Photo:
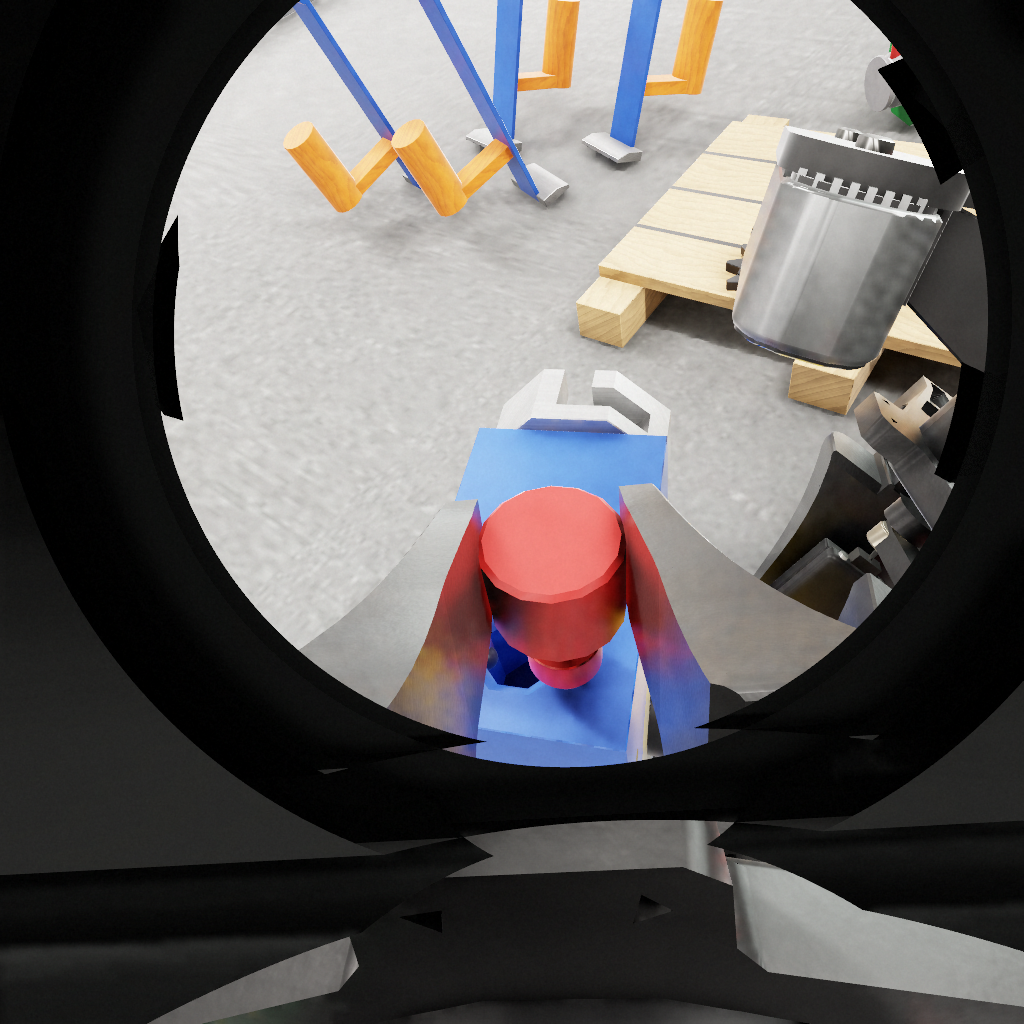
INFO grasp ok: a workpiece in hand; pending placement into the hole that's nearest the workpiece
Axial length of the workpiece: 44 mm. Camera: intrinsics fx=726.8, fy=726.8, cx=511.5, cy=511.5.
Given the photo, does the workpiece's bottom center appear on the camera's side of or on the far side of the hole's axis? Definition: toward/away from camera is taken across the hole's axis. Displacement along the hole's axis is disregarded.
camera's side

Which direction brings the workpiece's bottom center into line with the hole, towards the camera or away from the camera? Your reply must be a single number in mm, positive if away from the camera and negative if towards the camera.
+8.7

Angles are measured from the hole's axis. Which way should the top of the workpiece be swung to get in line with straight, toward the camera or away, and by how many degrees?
Toward the camera, 2°

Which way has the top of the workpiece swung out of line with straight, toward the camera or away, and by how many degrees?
Away from the camera, 2°
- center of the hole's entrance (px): (519, 647)
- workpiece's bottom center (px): (566, 664)
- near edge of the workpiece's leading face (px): (575, 691)
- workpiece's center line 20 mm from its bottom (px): (560, 613)
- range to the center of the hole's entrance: 16.9 cm
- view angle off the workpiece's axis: 30°
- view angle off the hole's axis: 29°
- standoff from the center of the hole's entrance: 2.1 mm
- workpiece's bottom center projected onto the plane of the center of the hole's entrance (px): (567, 668)
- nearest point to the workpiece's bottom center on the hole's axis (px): (517, 643)
